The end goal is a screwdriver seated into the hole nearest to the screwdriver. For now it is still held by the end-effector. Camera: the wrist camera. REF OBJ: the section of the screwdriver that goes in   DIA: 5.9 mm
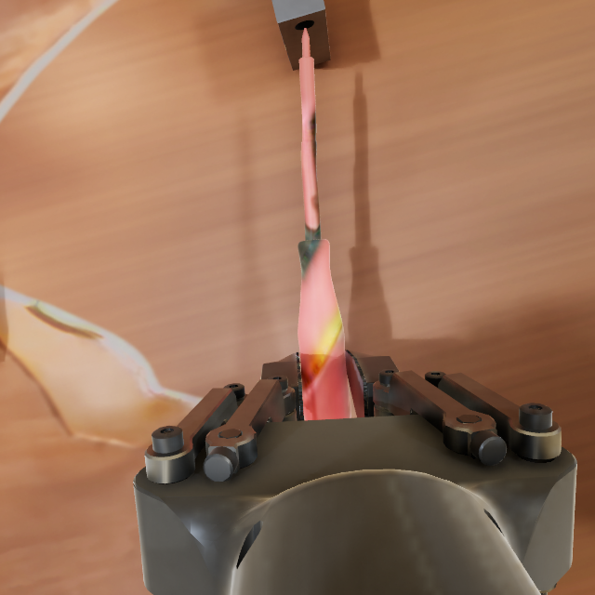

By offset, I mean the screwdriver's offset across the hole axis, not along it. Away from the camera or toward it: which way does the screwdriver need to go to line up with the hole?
away
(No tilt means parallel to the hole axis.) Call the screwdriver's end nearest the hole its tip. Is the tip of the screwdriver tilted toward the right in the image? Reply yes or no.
yes
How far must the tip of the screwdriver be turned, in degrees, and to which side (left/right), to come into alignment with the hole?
10 degrees, left
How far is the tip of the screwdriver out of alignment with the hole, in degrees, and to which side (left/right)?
10 degrees, right
